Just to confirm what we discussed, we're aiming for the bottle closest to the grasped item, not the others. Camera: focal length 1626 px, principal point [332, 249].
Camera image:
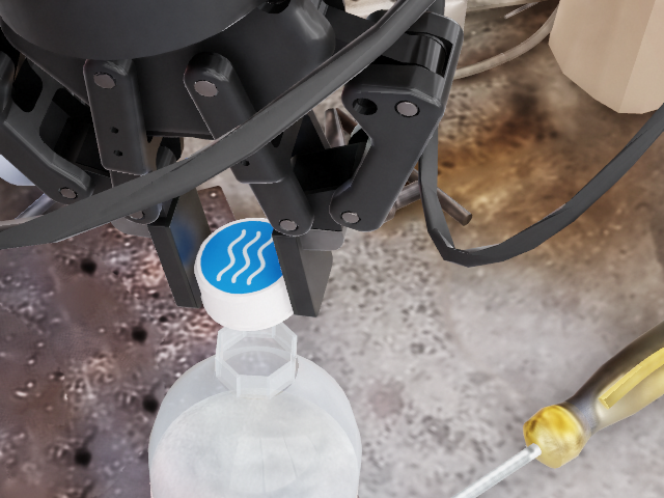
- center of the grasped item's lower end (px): [255, 286]
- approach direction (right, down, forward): [-0.03, 0.63, 0.78]
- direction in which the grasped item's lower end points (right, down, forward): [0.15, 0.62, 0.77]
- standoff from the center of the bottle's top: 34.3 mm

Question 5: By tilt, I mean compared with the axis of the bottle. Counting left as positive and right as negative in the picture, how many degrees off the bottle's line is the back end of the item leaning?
11°

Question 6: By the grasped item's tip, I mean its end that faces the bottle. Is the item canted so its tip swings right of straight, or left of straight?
Right
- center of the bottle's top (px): [256, 346]
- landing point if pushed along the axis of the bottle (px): [255, 355]

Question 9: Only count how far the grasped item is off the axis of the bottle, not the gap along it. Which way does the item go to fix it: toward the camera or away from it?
Away from the camera, 3.2 mm.

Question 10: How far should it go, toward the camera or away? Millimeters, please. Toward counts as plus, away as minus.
-3.2 mm
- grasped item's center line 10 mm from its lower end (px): [248, 265]
